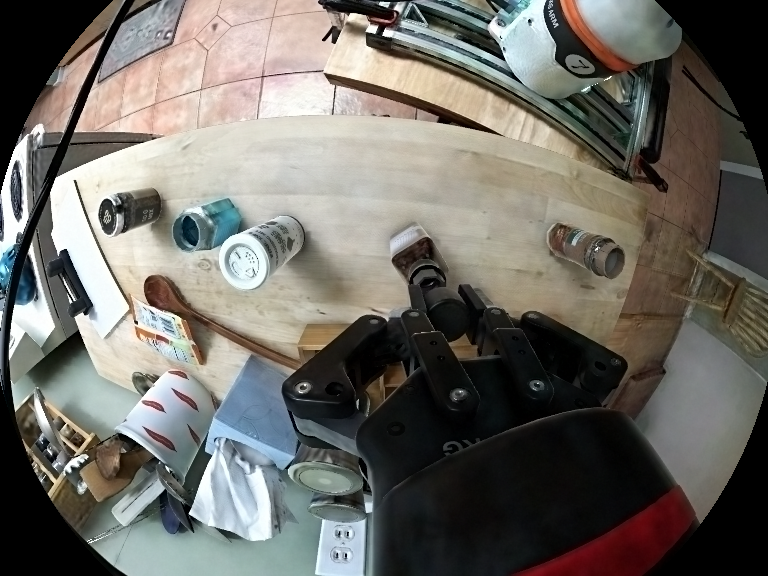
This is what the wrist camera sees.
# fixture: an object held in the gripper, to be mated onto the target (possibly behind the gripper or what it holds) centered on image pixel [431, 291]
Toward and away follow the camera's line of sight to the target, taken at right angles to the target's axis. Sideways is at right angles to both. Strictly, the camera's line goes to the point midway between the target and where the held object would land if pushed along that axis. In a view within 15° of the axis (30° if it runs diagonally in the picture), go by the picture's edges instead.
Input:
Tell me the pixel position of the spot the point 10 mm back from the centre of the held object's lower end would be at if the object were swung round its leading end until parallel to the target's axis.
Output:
(444, 315)
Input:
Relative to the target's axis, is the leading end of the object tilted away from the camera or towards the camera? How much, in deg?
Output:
0 degrees
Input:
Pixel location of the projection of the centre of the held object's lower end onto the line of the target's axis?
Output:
(436, 304)
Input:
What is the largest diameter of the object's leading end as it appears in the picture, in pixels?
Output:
45
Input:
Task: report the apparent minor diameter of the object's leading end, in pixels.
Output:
39
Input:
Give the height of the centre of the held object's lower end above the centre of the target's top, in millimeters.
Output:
19.7
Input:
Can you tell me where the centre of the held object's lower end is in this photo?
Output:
(441, 307)
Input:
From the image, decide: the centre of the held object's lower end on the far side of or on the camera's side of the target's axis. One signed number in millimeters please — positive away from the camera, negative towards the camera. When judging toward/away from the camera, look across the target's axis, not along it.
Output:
3.5
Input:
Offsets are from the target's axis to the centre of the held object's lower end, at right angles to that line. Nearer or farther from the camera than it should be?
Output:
farther
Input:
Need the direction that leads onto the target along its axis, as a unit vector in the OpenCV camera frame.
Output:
[0.00, -0.38, 0.92]
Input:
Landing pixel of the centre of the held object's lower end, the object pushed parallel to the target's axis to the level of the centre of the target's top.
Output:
(435, 294)
